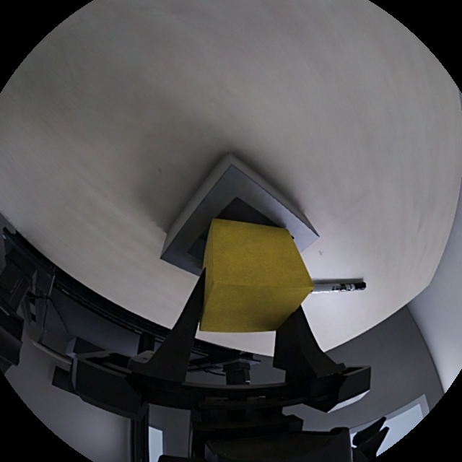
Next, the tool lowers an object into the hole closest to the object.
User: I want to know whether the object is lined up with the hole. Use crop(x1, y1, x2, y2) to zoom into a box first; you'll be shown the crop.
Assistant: crop(150, 110, 370, 330)
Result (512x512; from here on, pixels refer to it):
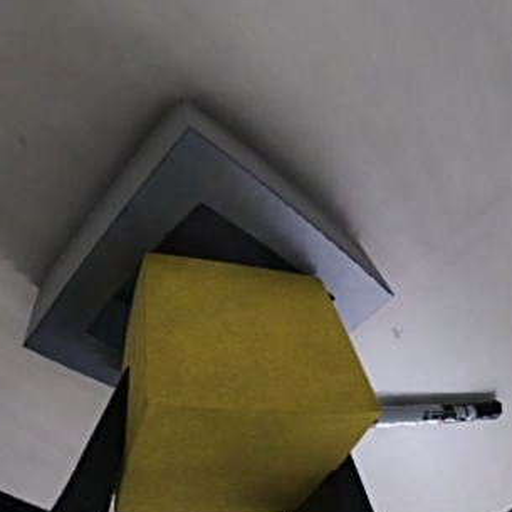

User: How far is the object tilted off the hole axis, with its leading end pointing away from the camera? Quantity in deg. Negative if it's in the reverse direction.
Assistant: 0

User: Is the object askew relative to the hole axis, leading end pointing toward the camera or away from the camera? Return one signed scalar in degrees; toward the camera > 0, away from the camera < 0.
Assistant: 0

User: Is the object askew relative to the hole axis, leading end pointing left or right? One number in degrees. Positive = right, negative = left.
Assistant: +1

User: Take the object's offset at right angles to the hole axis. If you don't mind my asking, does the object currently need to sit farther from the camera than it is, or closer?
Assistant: closer

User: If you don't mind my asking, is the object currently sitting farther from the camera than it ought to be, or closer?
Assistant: farther

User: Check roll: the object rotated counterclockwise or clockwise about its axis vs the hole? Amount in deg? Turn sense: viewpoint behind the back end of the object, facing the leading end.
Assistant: counterclockwise, 26°
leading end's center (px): (214, 331)
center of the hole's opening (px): (211, 316)
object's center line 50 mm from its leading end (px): (232, 451)
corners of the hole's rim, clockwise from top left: (197, 197), (337, 299), (220, 396), (82, 332)
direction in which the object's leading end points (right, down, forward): [-0.06, -0.60, 0.80]
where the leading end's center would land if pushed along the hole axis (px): (214, 330)
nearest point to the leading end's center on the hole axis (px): (212, 318)
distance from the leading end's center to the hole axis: 6.8 mm
